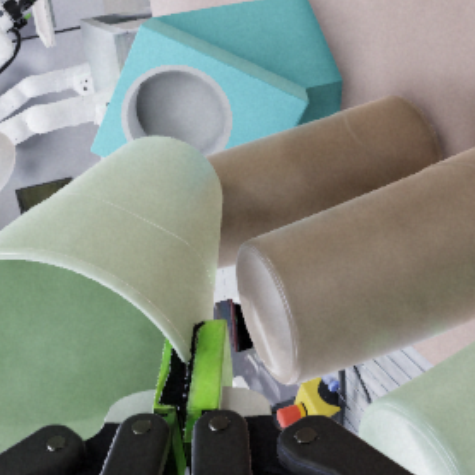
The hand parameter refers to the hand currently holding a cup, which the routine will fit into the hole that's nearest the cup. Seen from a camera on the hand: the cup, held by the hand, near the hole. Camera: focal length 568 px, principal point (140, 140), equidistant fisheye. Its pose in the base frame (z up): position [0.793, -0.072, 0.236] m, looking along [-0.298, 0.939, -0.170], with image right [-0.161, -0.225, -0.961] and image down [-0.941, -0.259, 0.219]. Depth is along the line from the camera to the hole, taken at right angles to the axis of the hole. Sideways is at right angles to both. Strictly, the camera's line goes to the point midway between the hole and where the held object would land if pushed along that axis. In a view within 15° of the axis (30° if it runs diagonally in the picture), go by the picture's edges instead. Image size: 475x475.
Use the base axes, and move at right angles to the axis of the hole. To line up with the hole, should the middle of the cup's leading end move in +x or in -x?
+x
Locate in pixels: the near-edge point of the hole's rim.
(196, 75)
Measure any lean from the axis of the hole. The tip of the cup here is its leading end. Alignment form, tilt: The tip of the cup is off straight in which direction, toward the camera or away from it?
The tip is off straight by 3° away from the camera.
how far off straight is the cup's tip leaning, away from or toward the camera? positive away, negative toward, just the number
+3°
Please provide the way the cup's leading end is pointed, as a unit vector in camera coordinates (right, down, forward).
[0.23, -0.26, 0.94]
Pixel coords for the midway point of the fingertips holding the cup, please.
(200, 350)
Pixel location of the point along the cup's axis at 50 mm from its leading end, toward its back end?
(138, 234)
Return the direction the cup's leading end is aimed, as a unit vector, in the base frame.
[-0.07, 0.90, -0.44]
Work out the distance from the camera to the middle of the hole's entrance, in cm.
40.9 cm
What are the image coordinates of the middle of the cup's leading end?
(160, 195)
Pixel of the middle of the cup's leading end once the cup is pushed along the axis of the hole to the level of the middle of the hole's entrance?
(189, 127)
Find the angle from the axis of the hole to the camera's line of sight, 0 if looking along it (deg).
19°
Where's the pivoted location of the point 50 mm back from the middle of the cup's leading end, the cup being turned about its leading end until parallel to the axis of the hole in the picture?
(139, 241)
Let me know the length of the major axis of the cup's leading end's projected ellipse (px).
124 px
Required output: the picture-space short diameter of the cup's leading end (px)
113 px
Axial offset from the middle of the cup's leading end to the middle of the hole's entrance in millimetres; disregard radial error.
Can't tell exactly at this size: about 105 to 147 mm. A closer look would help.
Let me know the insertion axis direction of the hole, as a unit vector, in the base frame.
[0.00, 0.90, -0.43]
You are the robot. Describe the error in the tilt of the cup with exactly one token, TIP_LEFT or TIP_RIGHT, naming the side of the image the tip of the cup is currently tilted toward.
TIP_RIGHT
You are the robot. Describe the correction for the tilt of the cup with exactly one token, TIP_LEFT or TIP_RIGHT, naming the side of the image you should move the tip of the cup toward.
TIP_LEFT
